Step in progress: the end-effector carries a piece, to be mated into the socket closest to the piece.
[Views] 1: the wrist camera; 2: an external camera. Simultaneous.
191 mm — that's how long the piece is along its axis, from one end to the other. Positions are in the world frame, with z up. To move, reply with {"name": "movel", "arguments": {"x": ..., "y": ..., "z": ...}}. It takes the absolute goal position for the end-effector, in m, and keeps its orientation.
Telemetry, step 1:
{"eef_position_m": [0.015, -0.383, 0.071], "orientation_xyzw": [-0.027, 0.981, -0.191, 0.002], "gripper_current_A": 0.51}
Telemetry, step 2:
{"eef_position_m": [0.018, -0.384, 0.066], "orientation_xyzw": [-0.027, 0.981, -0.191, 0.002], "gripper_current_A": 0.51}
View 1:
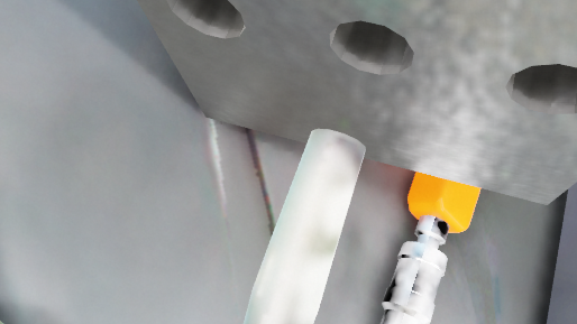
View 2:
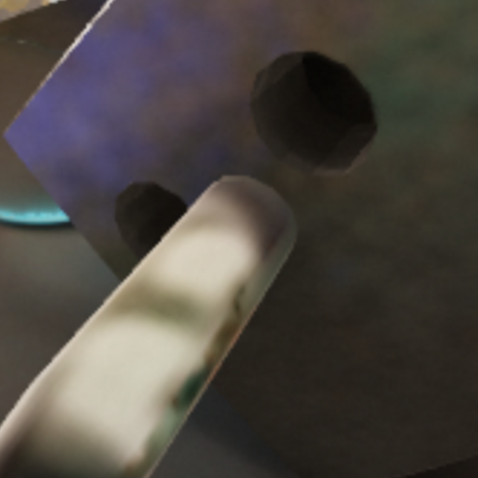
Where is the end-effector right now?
[0.018, -0.384, 0.066]

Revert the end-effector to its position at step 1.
{"name": "movel", "arguments": {"x": 0.015, "y": -0.383, "z": 0.071}}

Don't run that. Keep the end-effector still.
{"name": "movel", "arguments": {"x": 0.018, "y": -0.384, "z": 0.066}}
